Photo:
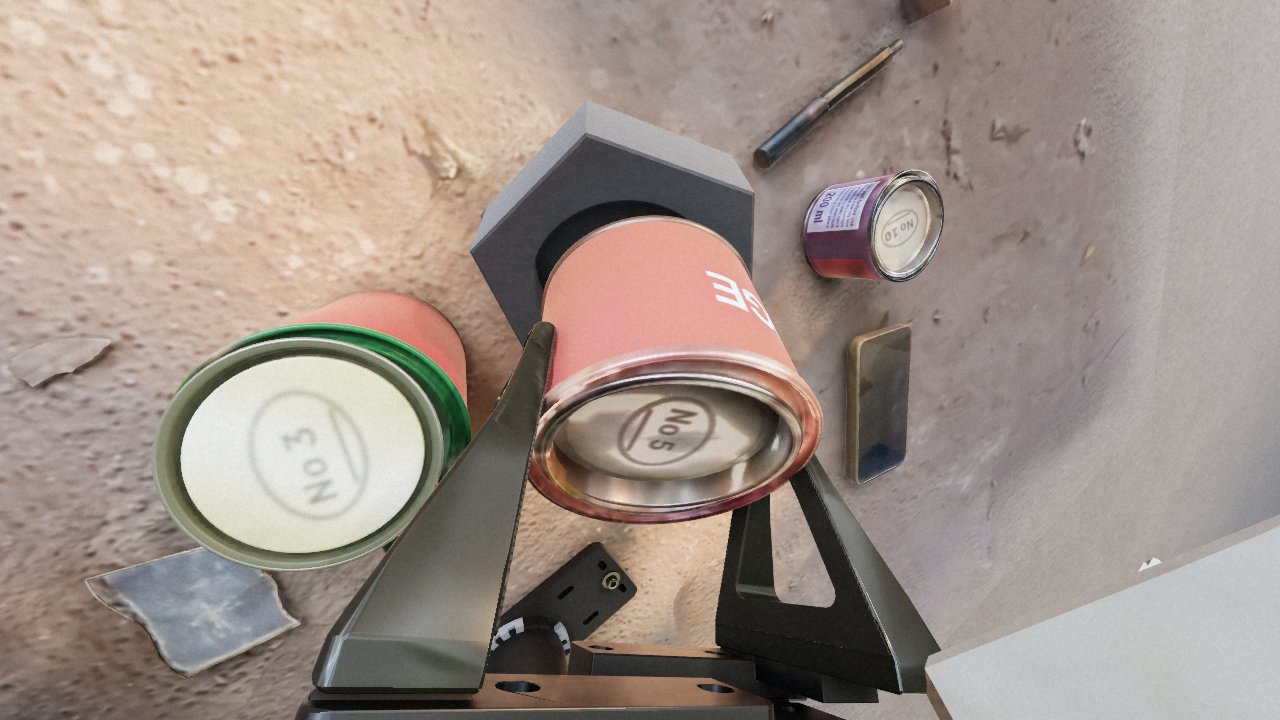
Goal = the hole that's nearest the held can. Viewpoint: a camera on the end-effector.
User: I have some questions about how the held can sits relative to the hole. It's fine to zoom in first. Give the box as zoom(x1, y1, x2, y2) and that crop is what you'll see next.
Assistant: zoom(270, 0, 930, 660)
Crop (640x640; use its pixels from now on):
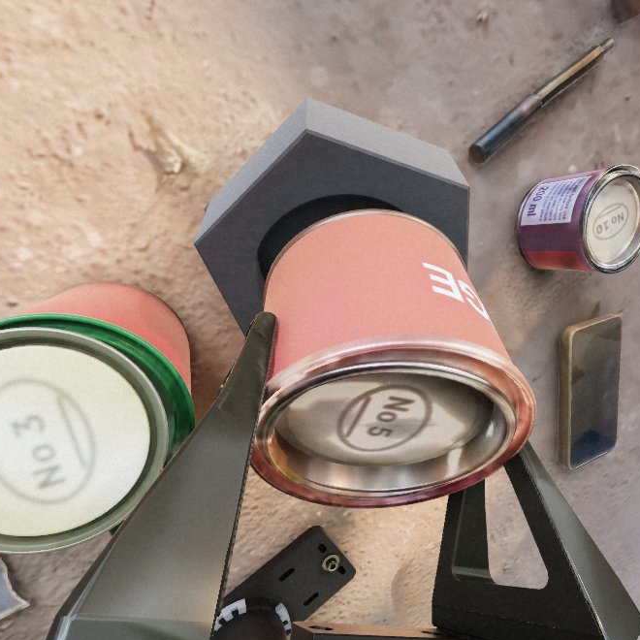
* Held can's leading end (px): (366, 306)
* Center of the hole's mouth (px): (344, 281)
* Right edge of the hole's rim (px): (434, 271)
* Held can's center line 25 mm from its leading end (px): (372, 350)
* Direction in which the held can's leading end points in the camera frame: [-0.06, -0.69, 0.72]
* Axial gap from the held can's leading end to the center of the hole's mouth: 0.0343 m
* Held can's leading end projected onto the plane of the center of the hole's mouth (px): (359, 257)
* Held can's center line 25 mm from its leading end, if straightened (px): (373, 352)
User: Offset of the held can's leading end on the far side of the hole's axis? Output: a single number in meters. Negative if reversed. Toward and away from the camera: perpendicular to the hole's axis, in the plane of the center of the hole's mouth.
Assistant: -0.0123
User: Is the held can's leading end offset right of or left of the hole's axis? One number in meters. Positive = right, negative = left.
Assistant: +0.0082
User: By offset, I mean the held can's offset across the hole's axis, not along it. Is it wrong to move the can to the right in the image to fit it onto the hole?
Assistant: Yes
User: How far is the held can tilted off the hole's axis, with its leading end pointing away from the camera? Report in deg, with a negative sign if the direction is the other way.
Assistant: +3
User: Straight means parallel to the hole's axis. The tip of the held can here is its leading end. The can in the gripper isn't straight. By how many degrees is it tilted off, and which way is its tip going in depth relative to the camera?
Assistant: 3°, tip away from the camera
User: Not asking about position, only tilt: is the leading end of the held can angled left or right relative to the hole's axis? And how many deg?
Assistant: 1° right
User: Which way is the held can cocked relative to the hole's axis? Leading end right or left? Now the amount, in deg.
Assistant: 1° right
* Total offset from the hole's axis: 0.0148 m
